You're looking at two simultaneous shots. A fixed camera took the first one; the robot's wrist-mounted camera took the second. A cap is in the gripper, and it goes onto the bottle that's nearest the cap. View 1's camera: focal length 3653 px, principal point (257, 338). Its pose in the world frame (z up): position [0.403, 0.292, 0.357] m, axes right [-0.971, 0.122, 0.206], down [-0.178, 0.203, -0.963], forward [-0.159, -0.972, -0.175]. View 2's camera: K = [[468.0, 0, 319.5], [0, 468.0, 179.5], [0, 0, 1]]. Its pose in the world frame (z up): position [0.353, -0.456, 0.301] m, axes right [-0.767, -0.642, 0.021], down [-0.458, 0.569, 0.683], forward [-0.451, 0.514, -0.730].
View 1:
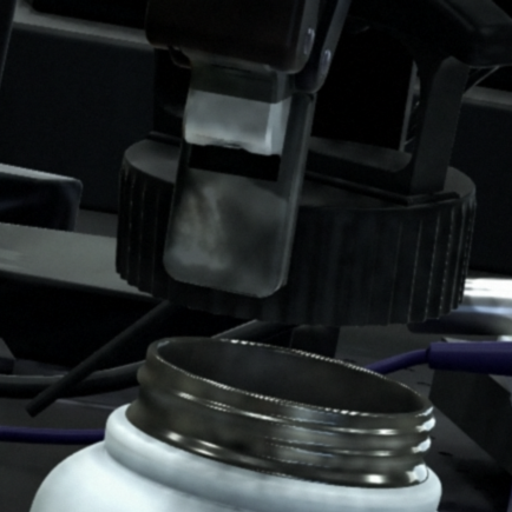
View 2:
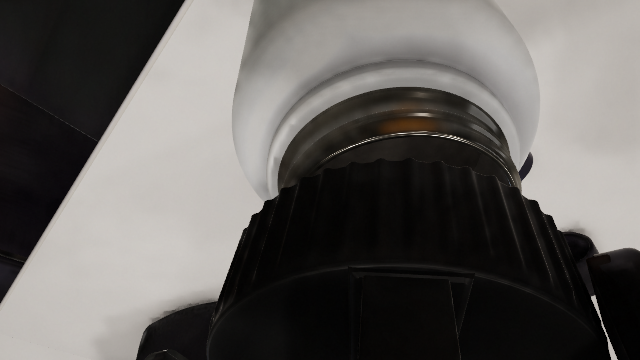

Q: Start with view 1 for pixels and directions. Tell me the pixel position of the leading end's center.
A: (289, 283)
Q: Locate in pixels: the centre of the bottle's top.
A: (291, 374)
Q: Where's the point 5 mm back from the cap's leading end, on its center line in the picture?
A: (291, 259)
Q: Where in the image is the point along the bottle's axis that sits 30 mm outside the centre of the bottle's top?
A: (323, 227)
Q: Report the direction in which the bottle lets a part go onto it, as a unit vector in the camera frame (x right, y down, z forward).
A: [-0.21, 0.96, 0.18]
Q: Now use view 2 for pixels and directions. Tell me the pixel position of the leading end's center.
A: (395, 282)
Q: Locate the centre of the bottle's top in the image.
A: (399, 225)
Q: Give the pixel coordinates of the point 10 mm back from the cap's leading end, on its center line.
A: (395, 323)
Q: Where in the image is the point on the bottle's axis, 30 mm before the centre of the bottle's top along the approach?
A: (421, 339)
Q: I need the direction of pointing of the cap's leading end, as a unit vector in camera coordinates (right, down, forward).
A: [0.10, -0.65, 0.75]
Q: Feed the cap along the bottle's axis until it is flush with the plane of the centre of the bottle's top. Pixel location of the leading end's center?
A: (384, 219)
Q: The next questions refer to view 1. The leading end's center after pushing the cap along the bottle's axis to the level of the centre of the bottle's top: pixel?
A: (270, 371)
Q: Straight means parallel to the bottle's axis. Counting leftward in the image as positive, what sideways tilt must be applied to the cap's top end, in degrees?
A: -6°
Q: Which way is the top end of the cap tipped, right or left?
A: It's tipped left.
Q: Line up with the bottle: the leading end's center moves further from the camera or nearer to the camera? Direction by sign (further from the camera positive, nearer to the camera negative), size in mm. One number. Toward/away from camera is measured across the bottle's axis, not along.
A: 2
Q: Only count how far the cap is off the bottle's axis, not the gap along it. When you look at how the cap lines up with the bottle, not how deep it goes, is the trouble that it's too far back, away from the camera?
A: No
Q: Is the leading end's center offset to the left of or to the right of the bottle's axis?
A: left
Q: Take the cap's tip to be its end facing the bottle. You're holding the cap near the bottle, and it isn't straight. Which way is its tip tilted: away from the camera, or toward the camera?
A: away
